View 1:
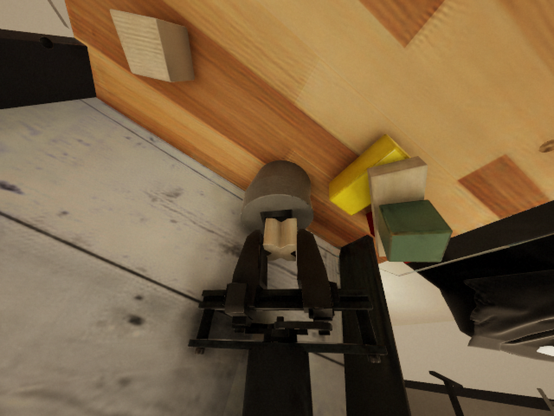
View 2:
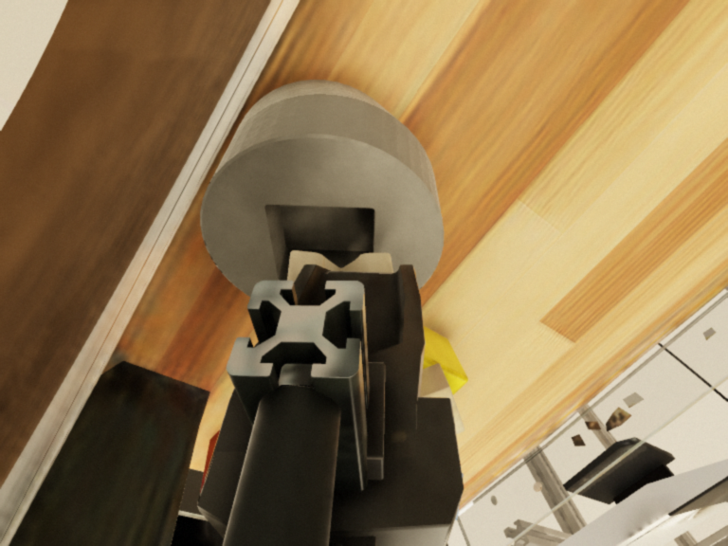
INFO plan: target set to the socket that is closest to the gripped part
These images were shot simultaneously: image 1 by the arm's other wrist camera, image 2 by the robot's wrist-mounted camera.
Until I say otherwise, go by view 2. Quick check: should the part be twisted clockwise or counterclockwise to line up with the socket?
counterclockwise

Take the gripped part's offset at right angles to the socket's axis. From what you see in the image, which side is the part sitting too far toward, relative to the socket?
The right

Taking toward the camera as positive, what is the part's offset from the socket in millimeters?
-3 mm

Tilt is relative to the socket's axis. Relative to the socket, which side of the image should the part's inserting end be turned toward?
Right

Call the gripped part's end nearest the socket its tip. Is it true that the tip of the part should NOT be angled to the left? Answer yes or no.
yes

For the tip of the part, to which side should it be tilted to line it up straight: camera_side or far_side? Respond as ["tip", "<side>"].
["tip", "camera_side"]
